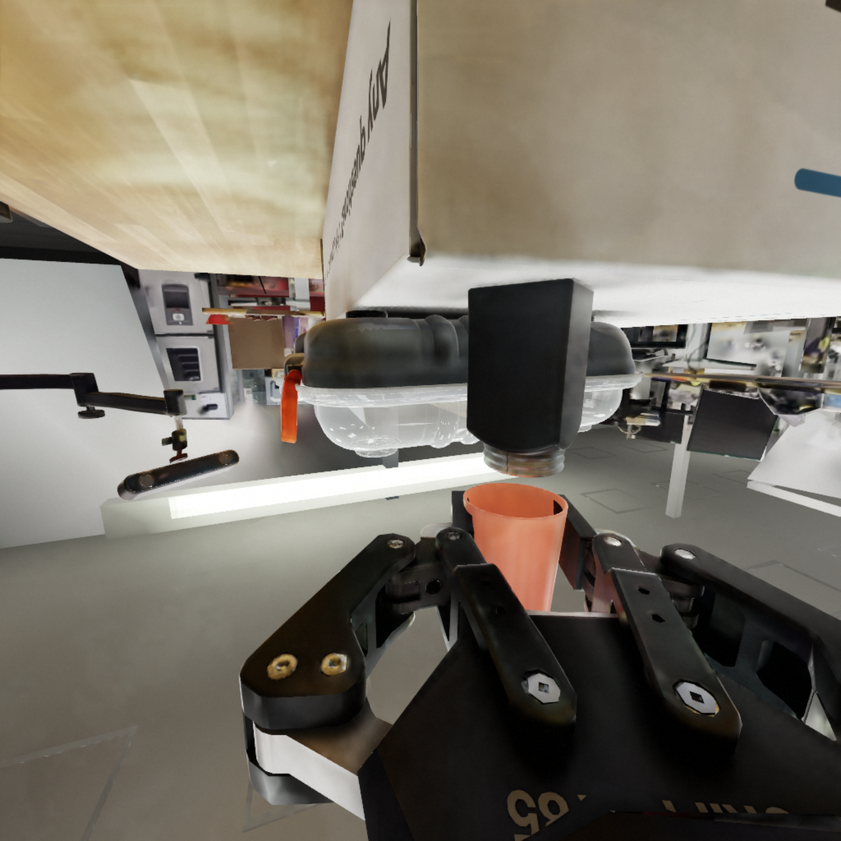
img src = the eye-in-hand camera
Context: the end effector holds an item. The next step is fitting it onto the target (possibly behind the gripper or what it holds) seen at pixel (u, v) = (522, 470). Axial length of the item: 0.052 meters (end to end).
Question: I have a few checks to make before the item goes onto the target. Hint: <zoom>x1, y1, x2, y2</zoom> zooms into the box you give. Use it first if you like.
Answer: <zoom>410, 430, 600, 620</zoom>
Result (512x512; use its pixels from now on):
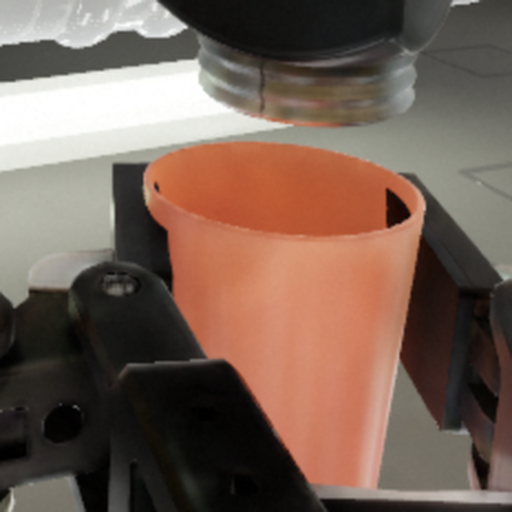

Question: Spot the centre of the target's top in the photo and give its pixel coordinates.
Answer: (304, 108)

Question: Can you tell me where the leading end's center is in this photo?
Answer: (280, 180)

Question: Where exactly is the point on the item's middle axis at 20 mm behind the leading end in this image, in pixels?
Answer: (275, 308)

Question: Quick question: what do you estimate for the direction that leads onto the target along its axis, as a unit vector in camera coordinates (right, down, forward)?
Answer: [0.00, -0.98, -0.20]

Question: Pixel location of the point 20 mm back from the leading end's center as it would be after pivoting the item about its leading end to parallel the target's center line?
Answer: (273, 303)

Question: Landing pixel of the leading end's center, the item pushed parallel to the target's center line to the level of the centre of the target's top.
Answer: (283, 111)

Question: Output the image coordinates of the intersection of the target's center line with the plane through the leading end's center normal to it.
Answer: (300, 176)

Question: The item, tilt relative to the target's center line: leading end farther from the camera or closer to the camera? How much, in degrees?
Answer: 4° farther

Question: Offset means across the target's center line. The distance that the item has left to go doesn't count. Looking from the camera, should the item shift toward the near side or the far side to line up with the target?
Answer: Far side

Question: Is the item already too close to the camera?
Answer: Yes
